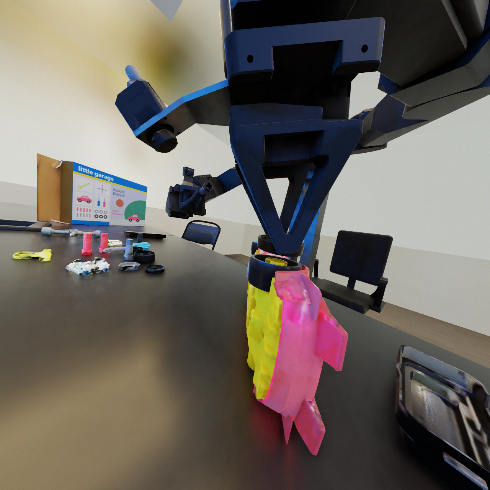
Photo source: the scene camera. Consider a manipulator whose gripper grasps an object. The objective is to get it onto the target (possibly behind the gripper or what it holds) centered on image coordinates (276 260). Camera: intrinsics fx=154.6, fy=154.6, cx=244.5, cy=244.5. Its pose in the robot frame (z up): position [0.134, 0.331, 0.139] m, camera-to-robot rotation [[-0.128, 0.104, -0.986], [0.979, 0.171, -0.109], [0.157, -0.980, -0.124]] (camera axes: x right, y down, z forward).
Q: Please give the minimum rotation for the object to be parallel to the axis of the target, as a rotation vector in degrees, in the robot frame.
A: [0, -7, 0]
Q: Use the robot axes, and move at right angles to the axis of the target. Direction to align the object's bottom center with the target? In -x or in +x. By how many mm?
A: Can't tell exactly from this view: somewhere between 20.0 mm -x and 1.0 mm -x. I'd look again from closer, or from another side.
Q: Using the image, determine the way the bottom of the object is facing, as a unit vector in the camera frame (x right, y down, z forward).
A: [-0.14, 0.96, 0.25]
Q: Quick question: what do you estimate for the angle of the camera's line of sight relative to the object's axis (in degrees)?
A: 76
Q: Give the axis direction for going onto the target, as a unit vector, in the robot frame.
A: [0.00, 0.00, -1.00]
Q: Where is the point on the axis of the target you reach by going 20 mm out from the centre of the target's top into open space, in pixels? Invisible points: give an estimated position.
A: (280, 238)
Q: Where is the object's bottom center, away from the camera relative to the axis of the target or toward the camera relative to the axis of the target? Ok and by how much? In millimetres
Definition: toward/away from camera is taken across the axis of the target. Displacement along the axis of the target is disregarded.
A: Hard to tell from this view: somewhere between 14.0 mm toward and 7.0 mm away. I'd look again from closer, or from another side.
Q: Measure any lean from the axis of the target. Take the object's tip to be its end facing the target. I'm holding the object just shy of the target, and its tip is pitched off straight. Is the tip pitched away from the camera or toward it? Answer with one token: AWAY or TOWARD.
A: AWAY
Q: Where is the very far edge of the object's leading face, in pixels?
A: (279, 244)
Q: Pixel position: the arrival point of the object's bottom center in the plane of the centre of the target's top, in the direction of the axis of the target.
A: (276, 261)
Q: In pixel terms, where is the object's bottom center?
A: (279, 249)
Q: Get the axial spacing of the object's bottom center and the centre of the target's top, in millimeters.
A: 11.1
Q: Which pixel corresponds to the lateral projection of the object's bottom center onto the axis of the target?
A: (278, 248)
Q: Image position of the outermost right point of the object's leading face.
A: (302, 253)
